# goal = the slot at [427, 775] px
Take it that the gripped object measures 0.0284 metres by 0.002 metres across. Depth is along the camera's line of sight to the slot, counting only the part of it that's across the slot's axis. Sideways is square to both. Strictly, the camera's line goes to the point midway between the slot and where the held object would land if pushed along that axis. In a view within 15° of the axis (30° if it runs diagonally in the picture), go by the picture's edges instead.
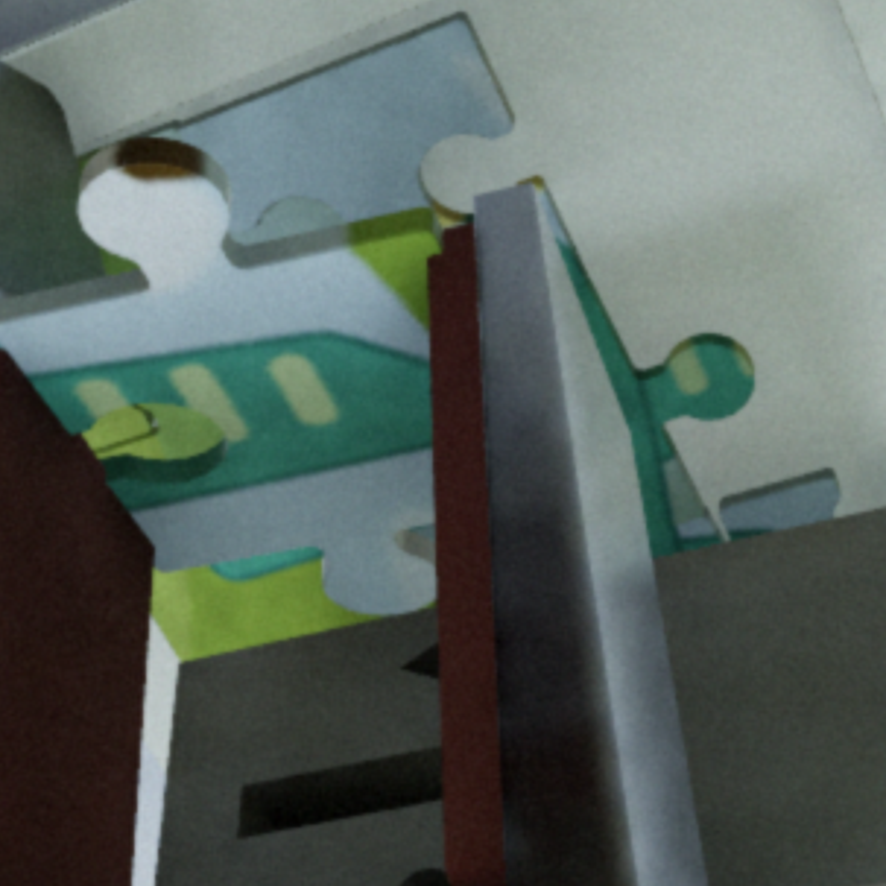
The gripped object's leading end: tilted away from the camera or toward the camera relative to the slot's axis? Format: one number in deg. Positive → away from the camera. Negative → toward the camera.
7.9
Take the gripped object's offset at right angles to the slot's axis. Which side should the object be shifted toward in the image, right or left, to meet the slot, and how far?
Left, 5 mm
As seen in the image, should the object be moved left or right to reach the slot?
Left
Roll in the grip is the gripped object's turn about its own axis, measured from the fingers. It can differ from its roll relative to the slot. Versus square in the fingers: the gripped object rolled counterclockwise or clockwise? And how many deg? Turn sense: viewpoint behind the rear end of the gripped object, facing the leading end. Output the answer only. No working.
1.3° clockwise
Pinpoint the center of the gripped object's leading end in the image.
[401, 602]
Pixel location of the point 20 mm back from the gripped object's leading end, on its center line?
[306, 447]
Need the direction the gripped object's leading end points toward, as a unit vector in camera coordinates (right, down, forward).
[0.32, 0.55, 0.77]
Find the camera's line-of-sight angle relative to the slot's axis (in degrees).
39.4
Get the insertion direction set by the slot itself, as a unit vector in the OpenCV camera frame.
[0.37, 0.64, 0.68]
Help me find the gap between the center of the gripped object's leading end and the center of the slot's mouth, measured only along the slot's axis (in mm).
18
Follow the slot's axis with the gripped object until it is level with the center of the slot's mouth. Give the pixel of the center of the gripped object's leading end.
[487, 743]
